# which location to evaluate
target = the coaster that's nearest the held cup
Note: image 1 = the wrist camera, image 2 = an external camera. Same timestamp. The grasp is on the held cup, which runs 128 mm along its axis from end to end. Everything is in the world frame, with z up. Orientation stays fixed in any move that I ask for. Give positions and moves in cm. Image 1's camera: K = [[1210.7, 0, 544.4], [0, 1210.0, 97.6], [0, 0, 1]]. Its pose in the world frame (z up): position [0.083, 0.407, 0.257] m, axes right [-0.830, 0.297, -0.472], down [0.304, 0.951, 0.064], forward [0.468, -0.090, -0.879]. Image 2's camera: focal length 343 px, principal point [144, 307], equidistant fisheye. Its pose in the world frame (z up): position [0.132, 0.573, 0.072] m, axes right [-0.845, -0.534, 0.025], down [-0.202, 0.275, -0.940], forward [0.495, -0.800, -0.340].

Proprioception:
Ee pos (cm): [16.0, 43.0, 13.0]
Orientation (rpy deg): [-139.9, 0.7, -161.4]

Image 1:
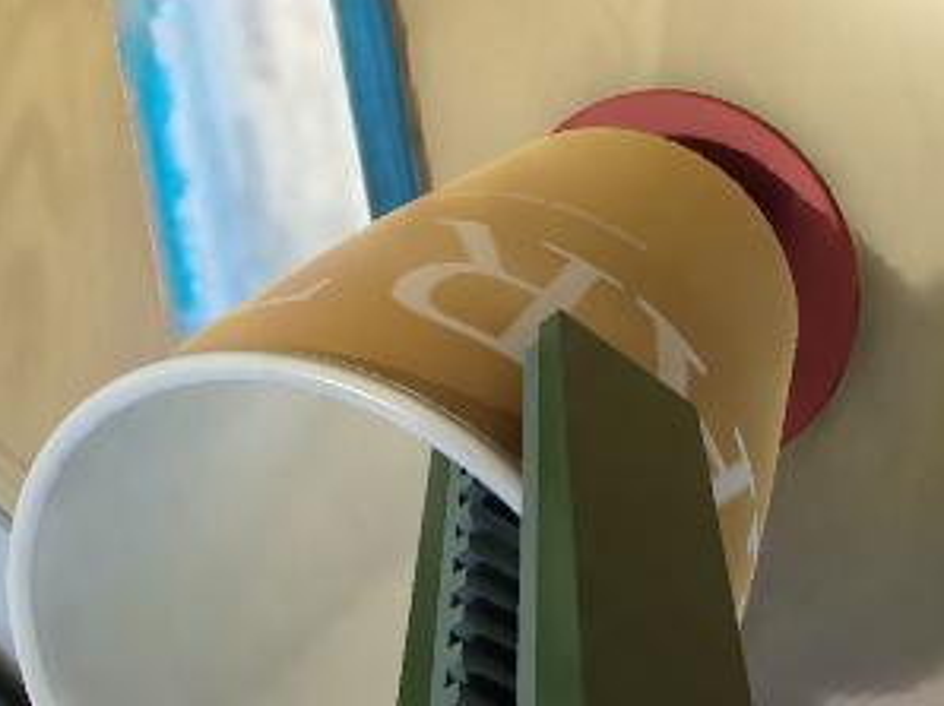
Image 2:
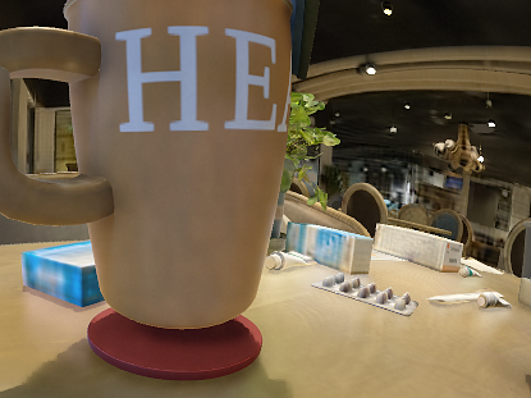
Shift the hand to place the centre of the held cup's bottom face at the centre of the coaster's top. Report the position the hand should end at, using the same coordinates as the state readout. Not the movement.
[15.9, 43.2, 11.0]

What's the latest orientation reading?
[-139.9, 0.7, -161.4]
